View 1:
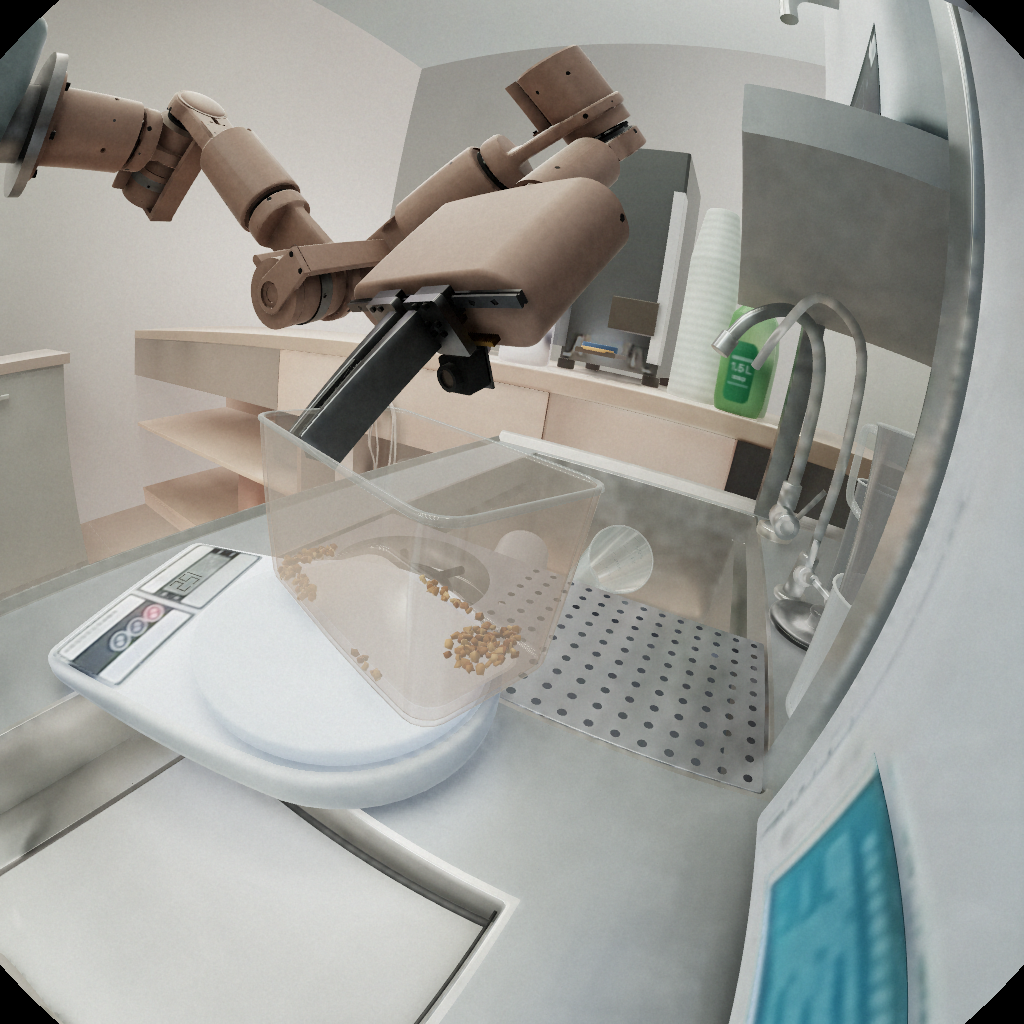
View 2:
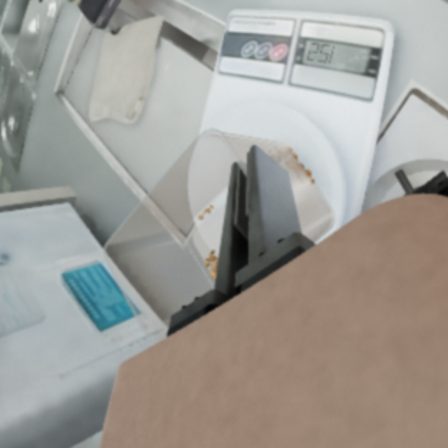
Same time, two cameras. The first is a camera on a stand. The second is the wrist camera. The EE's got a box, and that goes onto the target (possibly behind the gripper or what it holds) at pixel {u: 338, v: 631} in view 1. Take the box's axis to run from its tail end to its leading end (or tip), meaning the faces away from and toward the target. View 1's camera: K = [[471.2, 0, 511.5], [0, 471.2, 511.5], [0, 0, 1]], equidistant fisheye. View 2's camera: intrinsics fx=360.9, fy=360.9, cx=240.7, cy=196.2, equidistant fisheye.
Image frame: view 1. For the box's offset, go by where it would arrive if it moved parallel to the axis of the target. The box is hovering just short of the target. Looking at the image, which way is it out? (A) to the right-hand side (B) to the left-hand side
A
